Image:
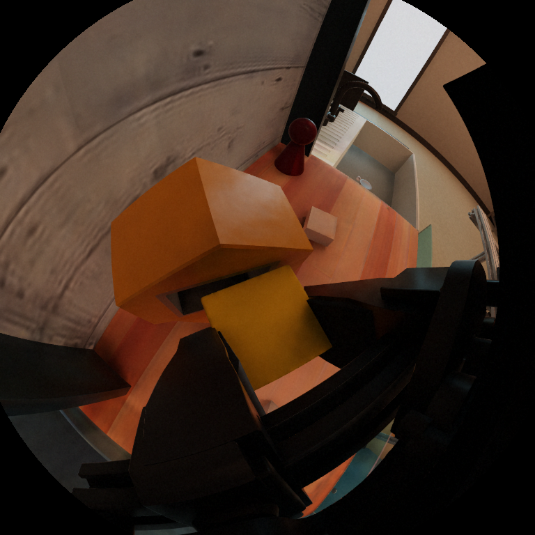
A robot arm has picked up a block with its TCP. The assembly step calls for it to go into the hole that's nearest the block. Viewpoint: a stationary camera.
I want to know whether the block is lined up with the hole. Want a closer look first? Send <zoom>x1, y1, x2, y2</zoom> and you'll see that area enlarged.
<zoom>110, 190, 370, 450</zoom>
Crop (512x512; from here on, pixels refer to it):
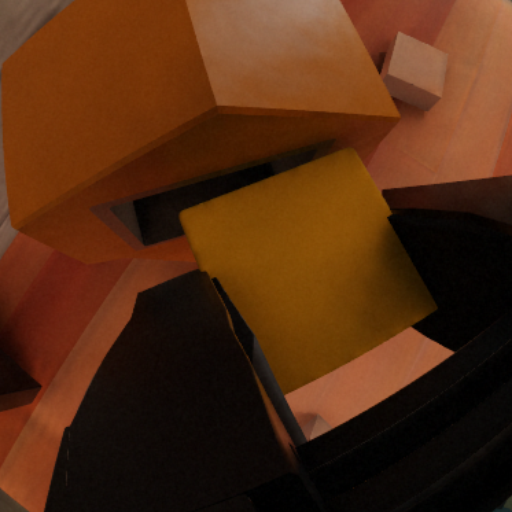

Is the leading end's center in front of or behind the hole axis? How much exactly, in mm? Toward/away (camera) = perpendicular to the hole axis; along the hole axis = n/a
3.0 mm in front

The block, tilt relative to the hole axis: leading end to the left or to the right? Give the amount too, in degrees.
5° left

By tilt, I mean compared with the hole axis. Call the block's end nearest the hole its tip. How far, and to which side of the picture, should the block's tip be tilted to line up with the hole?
5° to the right

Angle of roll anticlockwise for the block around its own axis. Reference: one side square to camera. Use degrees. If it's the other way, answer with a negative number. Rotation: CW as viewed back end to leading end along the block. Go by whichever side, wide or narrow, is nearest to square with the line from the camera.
-12

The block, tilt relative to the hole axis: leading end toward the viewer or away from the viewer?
away

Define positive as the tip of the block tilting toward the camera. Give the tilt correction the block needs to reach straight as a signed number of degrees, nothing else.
6
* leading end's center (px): (263, 210)
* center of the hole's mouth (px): (216, 206)
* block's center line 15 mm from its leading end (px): (300, 284)
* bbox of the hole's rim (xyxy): [108, 147, 319, 246]
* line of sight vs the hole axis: 76°
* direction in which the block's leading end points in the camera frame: [-0.45, -0.81, 0.37]
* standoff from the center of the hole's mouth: 4.3 mm
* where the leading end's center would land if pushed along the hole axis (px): (255, 188)
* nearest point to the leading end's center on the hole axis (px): (223, 227)
